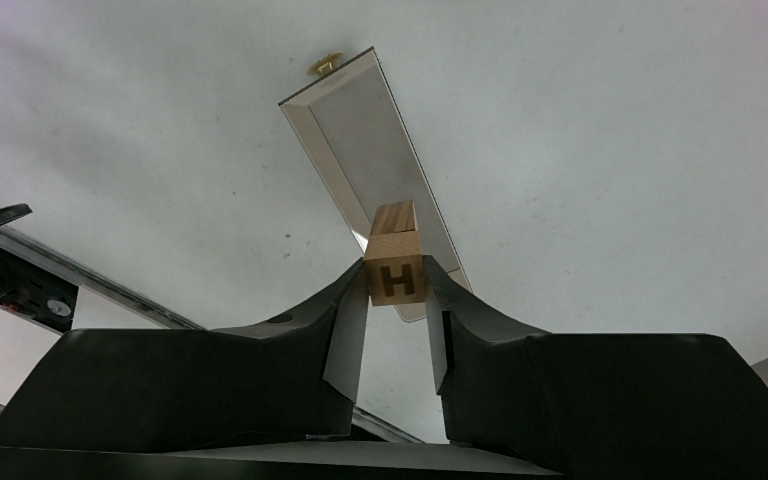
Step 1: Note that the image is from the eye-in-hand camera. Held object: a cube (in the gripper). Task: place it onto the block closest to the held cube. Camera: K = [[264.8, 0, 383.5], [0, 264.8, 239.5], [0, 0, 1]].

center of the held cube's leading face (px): x=396, y=254
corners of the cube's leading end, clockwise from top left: x=369, y=235, x=418, y=229, x=423, y=272, x=377, y=277
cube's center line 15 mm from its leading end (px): x=396, y=267
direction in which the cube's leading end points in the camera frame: [0.06, -0.43, 0.90]
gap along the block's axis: 4.2 mm
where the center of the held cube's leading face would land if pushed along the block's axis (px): x=397, y=251
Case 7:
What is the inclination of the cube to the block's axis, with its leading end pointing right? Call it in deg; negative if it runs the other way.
0
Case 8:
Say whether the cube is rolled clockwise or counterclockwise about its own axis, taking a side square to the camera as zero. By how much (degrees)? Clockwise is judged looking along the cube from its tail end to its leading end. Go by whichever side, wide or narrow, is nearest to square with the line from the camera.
counterclockwise, 10°
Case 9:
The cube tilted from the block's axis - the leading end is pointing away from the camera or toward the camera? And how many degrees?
away, 1°
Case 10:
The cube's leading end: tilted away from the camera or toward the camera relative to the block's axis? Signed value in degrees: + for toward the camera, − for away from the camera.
-1
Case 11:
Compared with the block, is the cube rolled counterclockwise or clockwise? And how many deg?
clockwise, 4°
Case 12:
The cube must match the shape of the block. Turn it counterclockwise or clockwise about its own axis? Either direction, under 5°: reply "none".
none
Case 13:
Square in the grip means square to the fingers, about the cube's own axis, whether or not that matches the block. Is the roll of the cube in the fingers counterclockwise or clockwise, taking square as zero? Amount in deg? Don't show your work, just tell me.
counterclockwise, 6°
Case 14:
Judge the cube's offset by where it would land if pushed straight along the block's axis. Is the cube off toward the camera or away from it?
toward
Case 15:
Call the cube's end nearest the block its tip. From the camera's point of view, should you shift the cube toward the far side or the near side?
The far side
